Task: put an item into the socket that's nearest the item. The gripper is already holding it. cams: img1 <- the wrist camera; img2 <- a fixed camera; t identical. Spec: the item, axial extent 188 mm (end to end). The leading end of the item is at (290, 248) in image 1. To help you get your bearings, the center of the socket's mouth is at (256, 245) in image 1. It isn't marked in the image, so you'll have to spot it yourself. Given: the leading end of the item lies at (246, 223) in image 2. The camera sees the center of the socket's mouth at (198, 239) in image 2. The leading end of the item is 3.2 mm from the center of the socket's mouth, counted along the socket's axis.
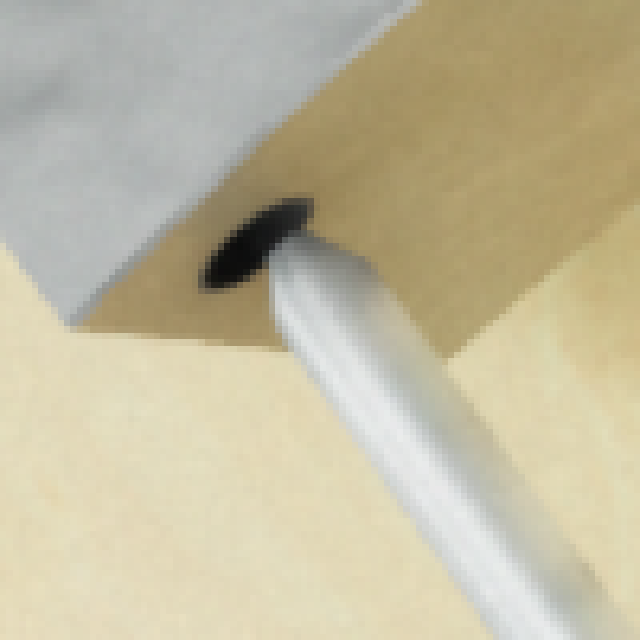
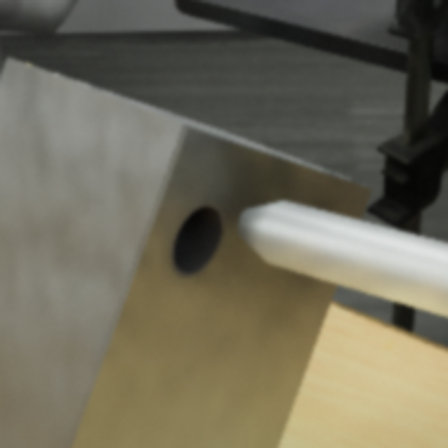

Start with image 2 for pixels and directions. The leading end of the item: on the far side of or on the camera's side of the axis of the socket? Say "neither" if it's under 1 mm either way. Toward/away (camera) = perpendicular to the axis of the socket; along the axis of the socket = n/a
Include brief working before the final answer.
Image 2: leading end at (246, 223), socket at (198, 239)
Image 1: leading end at (290, 248), socket at (256, 245)
Let g be the gap along the axis, d the offset away from image 2's camera, and s the offset downward in image 2
s ≈ -3.5 mm
In image 2 it looks 3.7 mm out along the axis: 0.83 g + 0.56 d + 0.01 s = 3.7
In image 1 it looks 1.4 mm across the axis (right is positive): 0.99 d + 0.17 s = 1.4
Solving: g = 3.1 mm, d = 2.0 mm
=> far side
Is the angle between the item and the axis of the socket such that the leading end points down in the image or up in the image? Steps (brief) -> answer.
Leading end at (246, 223)
10 mm back along its center line: (328, 246)
If it were straight, that would be at (326, 257)
The difference has a component of 10.9 px up in the image
At about 10.41 px/mm, that's 10.9 / 10.41 = 1.0 mm
Its tail end leans asin(1.0 / 10) = 6° that way, so its leading end points down in the image
=> down
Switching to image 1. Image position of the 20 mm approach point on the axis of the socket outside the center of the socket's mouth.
(440, 481)
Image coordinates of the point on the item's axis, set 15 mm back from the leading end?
(416, 433)
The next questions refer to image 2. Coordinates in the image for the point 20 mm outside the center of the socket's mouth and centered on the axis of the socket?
(363, 314)
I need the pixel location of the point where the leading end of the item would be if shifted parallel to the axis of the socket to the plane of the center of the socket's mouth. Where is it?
(222, 212)
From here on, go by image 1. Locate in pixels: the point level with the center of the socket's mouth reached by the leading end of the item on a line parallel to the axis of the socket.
(261, 211)
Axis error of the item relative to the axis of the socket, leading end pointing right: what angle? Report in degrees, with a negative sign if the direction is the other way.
3
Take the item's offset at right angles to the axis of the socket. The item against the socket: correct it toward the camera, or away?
away
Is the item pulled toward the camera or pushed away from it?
pulled
